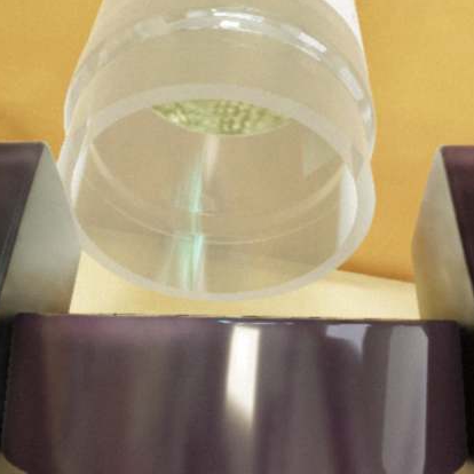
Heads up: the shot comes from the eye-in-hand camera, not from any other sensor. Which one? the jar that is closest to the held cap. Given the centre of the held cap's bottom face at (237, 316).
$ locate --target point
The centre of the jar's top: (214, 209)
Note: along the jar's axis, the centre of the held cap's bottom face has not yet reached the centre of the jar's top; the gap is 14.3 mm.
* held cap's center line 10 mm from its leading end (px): (235, 421)
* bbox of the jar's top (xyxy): [53, 82, 374, 302]
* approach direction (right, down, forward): [0.03, -0.64, 0.77]
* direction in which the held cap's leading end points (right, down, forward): [0.02, -0.95, 0.30]
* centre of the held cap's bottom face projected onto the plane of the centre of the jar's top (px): (241, 212)
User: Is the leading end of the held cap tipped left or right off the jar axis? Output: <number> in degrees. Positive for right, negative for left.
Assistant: -2
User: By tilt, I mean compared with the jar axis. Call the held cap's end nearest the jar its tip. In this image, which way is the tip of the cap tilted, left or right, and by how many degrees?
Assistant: Left, 2 degrees
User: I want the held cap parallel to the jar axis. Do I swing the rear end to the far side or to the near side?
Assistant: near side
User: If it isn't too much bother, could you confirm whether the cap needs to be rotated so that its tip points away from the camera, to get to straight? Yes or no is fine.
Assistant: Yes
